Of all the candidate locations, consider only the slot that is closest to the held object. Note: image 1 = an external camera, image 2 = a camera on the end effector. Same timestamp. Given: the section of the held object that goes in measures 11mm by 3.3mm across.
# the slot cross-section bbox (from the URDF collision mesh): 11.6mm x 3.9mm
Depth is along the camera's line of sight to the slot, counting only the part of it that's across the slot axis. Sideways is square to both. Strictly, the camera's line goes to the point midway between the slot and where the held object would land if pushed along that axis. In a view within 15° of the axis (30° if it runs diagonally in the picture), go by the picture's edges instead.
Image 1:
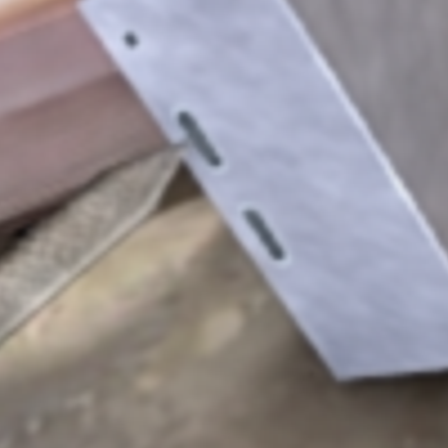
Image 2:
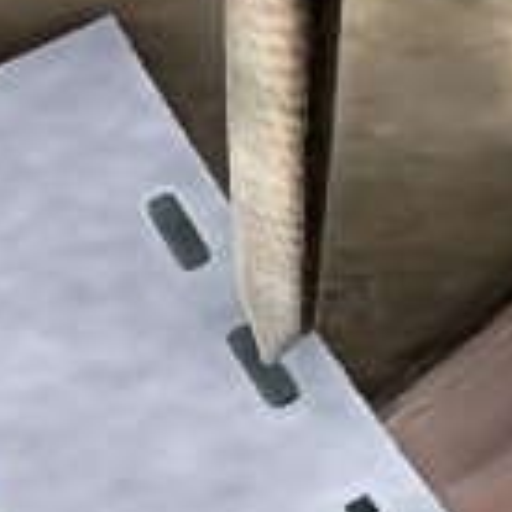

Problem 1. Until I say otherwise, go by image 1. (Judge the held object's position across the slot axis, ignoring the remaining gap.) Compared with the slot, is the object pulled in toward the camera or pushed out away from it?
Pushed out

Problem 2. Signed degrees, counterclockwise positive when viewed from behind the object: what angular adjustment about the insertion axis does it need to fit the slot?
-12.0

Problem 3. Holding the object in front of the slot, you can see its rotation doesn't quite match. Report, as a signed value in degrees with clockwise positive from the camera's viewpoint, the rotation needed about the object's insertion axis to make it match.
+12.0 degrees

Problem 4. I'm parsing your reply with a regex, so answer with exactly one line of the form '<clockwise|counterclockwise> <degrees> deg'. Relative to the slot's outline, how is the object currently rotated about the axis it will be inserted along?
counterclockwise 12.0 deg

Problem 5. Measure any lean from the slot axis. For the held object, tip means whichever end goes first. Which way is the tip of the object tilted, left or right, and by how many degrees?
Right, 5.7 degrees

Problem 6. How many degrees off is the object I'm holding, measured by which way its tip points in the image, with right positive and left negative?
5.7°

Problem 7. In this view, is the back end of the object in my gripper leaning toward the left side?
Yes

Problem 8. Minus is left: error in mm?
-1 mm

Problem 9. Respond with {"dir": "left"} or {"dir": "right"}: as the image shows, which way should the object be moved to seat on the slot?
{"dir": "right"}

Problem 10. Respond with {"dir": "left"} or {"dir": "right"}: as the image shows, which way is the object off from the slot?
{"dir": "left"}

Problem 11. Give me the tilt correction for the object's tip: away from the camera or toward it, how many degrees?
Away from the camera, 14.4°
